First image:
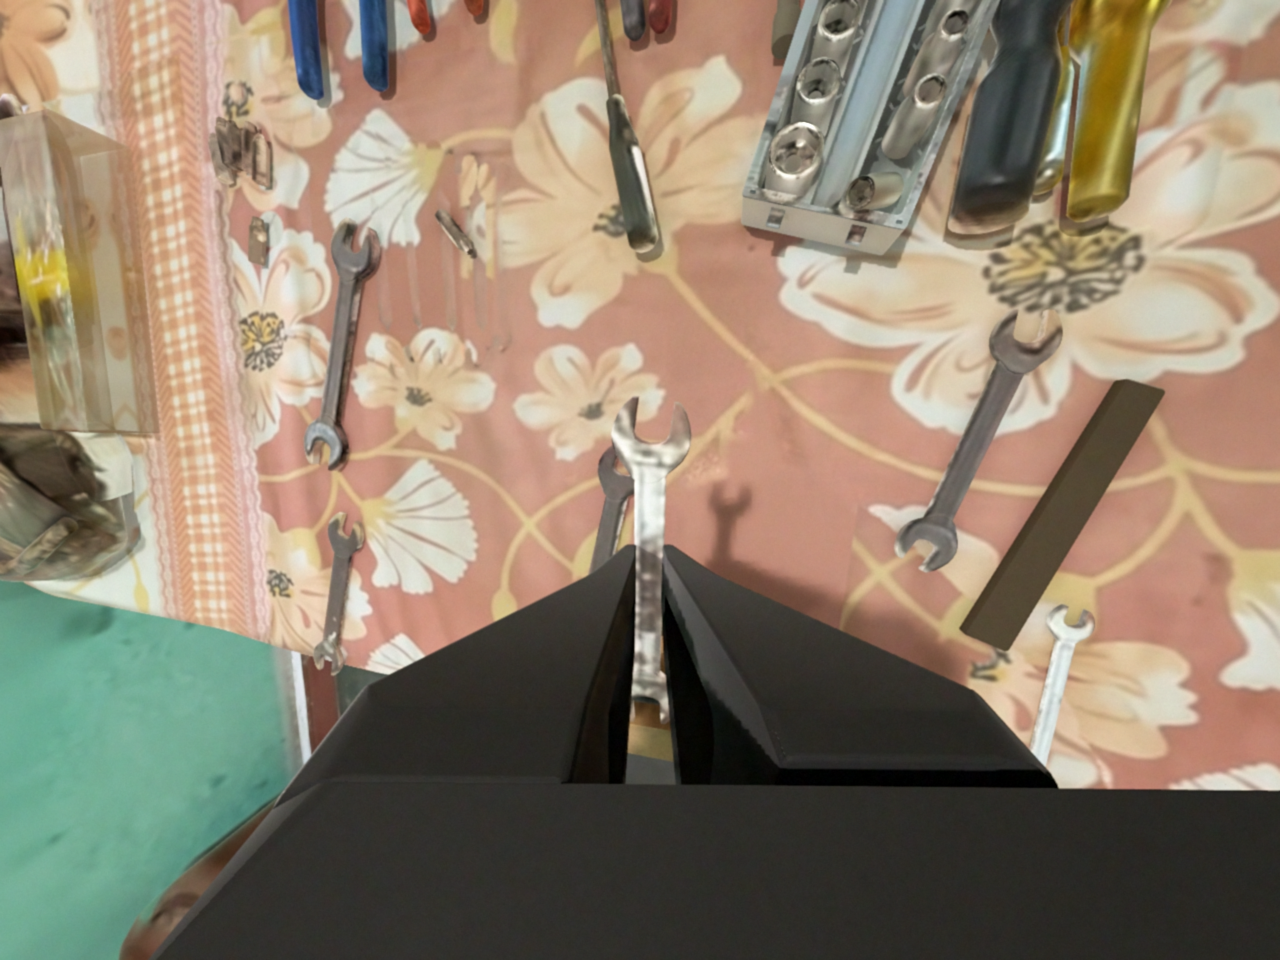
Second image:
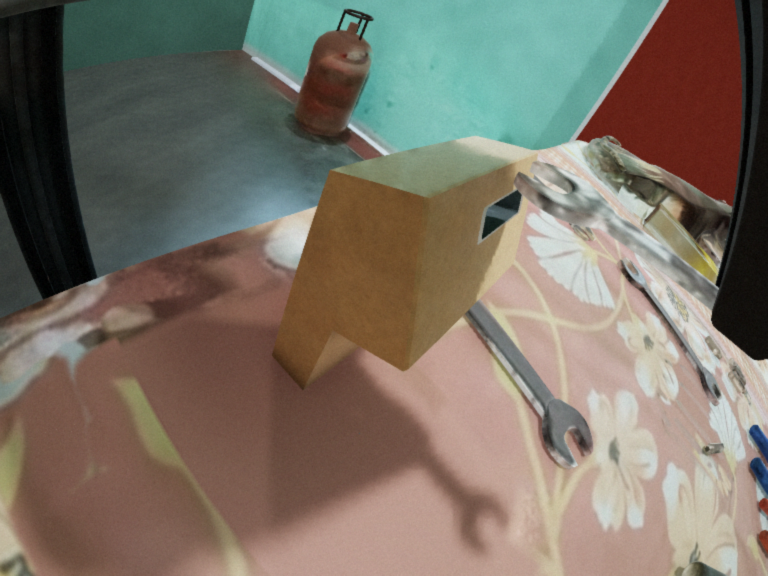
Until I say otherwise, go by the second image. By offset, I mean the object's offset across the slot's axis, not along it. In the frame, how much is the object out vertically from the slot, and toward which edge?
9.9 mm, toward the top edge
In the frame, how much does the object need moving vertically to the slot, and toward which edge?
9.9 mm, toward the bottom edge
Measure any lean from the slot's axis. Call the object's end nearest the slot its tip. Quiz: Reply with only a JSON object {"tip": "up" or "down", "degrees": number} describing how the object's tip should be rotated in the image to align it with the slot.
{"tip": "down", "degrees": 12}
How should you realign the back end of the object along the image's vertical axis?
Tilt it up
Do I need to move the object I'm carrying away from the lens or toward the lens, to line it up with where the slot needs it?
I need to move it away from the lens.
